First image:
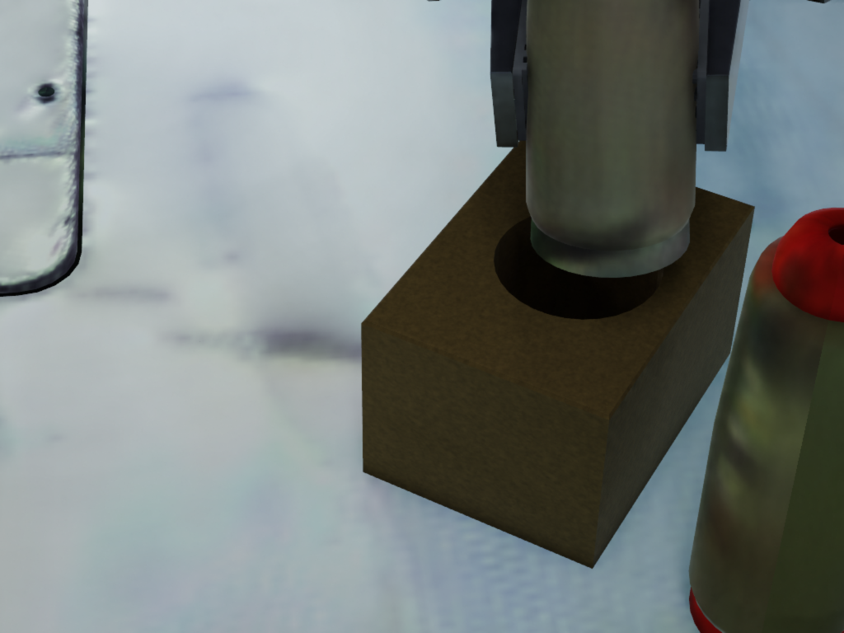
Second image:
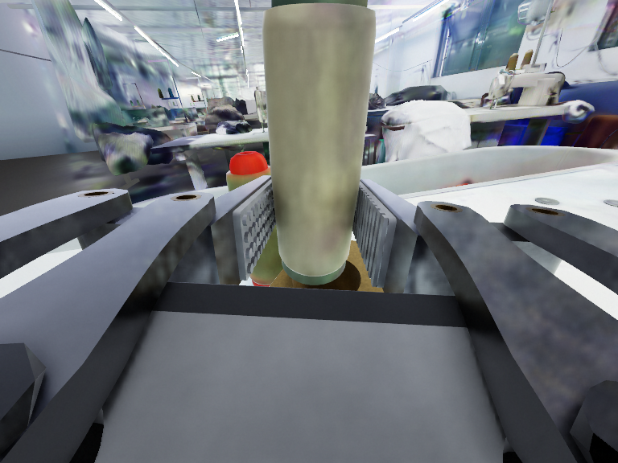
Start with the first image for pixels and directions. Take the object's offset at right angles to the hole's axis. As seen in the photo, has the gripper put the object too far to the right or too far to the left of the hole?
It has put it too far to the right.
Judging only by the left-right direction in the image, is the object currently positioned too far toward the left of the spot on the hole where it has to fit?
No
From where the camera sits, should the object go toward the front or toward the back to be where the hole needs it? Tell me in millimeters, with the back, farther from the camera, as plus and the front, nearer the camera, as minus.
+3 mm
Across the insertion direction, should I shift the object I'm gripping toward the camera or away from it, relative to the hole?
I should shift it away from the camera.
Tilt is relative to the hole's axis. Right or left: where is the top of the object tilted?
left
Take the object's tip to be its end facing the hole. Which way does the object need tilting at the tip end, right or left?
Left
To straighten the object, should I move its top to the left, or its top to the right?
Top to the right
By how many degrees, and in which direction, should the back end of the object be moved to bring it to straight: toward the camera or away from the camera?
9°, toward the camera
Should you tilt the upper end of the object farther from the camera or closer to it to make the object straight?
closer
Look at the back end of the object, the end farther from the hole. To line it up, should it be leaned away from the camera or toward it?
Toward it
